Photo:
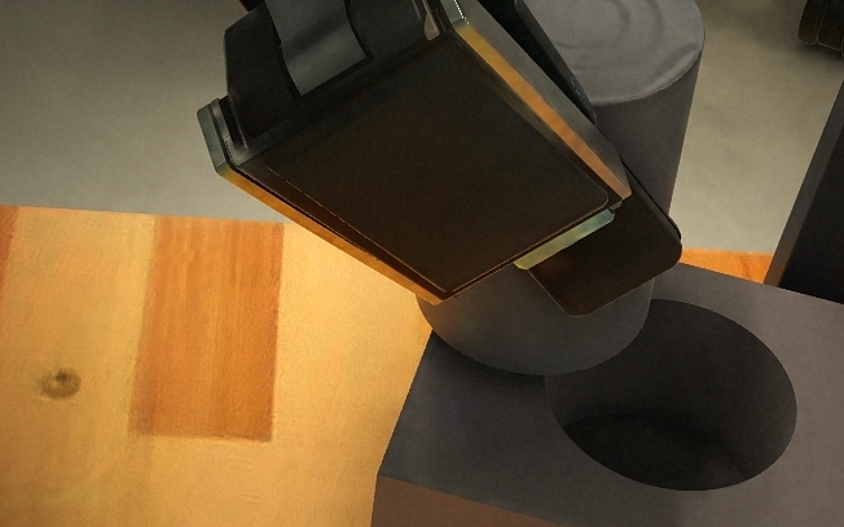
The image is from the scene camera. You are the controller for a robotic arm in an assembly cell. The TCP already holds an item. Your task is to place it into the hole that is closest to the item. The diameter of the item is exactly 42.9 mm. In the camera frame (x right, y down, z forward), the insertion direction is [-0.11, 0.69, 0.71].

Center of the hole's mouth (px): (670, 390)
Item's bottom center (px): (531, 287)
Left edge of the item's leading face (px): (416, 263)
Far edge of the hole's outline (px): (687, 303)
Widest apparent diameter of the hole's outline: 257 px
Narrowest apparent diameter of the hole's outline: 185 px
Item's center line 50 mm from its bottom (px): (562, 72)
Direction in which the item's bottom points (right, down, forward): [-0.07, 0.69, 0.72]
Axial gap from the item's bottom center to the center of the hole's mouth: 3.4 mm
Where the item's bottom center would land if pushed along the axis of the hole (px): (529, 301)
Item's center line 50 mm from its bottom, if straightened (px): (573, 71)

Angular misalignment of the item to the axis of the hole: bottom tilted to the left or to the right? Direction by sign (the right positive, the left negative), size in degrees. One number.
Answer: +2

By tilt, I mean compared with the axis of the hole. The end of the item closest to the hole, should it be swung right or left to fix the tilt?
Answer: It should be swung left.

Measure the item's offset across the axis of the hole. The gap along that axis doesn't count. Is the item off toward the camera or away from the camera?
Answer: away from the camera
